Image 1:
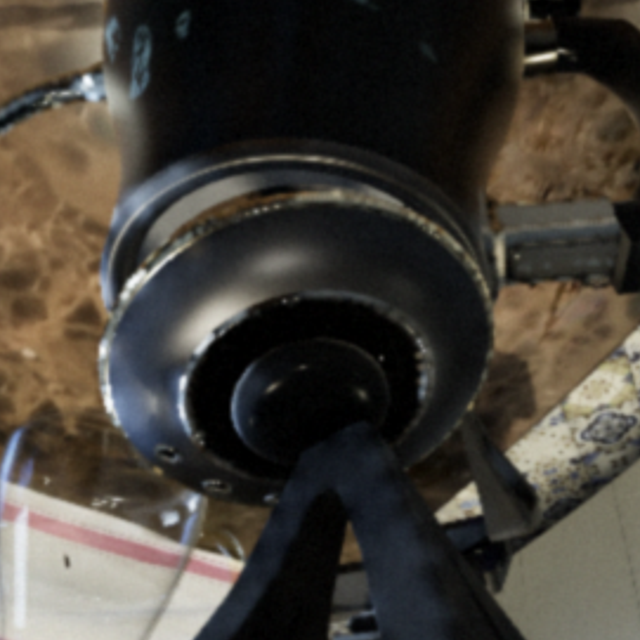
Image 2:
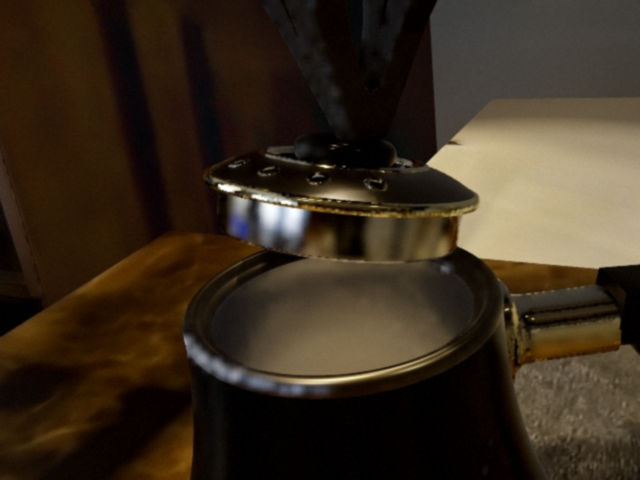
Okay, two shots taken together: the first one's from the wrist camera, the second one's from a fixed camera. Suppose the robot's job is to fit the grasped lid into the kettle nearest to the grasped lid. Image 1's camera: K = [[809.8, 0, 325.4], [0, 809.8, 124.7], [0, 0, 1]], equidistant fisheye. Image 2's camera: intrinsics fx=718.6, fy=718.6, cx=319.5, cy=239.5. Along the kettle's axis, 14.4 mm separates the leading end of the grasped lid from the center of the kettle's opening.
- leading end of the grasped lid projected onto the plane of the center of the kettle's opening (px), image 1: (295, 283)
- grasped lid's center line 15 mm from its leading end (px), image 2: (341, 182)

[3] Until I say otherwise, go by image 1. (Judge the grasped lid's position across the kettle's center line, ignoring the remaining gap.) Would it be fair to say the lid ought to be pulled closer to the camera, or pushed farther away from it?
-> pushed

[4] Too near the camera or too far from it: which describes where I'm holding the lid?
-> Too near the camera.
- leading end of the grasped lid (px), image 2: (336, 232)
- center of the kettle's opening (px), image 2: (339, 291)
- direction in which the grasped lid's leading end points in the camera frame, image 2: [-0.09, 0.97, 0.21]
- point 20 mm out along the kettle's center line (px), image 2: (332, 227)
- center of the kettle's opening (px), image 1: (293, 312)
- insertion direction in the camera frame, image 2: [0.12, 0.92, 0.39]
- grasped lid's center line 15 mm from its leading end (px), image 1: (303, 375)

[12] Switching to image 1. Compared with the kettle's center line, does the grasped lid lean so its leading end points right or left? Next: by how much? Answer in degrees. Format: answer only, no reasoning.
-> 11 degrees left
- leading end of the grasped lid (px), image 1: (292, 330)
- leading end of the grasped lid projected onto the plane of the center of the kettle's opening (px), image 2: (341, 276)

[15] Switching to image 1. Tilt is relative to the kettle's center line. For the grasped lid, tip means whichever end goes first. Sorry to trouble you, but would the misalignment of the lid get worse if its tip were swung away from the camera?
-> Yes

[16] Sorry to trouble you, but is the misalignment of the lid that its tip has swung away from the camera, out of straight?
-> Yes
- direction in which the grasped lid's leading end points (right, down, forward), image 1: [-0.18, -0.38, 0.91]

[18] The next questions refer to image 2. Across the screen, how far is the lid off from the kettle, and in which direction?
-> 1.2 mm to the right

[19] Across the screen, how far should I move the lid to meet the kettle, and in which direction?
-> 1.2 mm to the left
